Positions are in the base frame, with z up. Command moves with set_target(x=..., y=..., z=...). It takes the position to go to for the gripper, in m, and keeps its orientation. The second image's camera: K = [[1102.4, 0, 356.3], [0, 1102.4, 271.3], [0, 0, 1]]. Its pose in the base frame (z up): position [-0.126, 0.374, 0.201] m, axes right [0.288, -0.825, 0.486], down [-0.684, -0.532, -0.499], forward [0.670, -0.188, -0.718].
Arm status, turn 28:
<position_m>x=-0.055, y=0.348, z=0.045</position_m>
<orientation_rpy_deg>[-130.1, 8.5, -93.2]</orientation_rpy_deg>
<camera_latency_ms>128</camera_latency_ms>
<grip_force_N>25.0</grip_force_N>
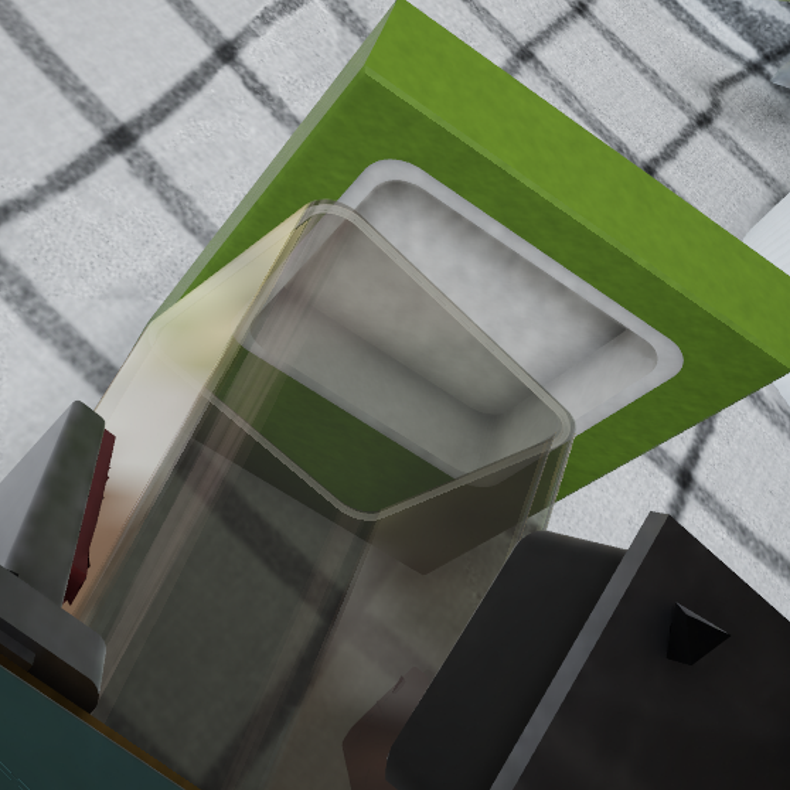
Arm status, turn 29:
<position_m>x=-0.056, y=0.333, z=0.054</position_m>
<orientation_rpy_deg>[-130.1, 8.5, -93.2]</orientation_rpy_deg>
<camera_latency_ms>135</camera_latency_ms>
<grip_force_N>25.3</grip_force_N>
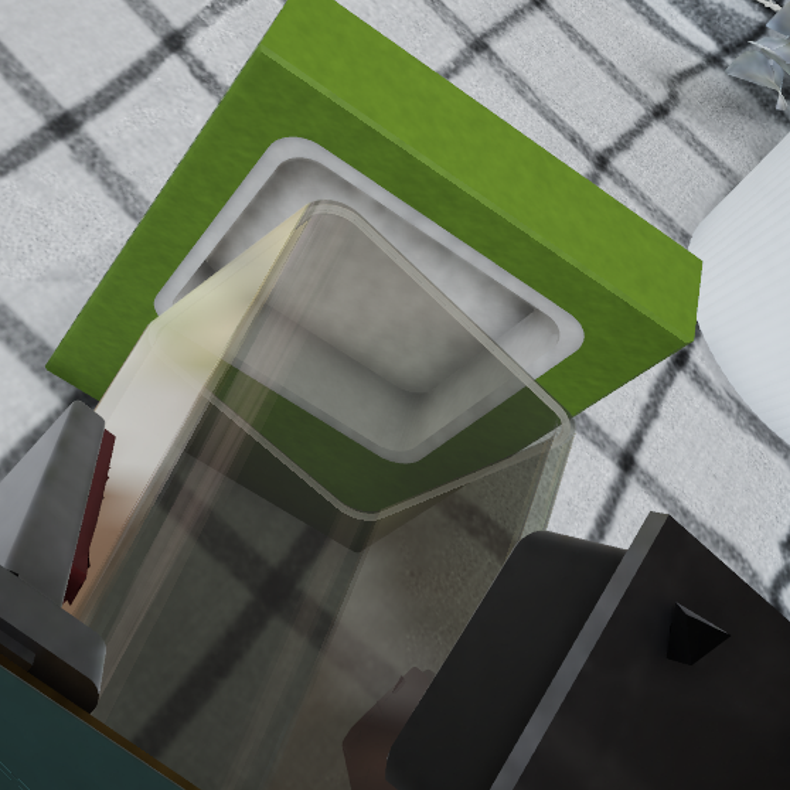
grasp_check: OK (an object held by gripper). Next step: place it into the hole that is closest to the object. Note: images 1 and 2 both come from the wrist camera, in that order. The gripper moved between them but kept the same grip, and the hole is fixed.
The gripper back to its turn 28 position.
set_target(x=-0.055, y=0.348, z=0.045)
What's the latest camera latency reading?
135 ms
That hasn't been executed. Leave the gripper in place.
set_target(x=-0.056, y=0.333, z=0.054)
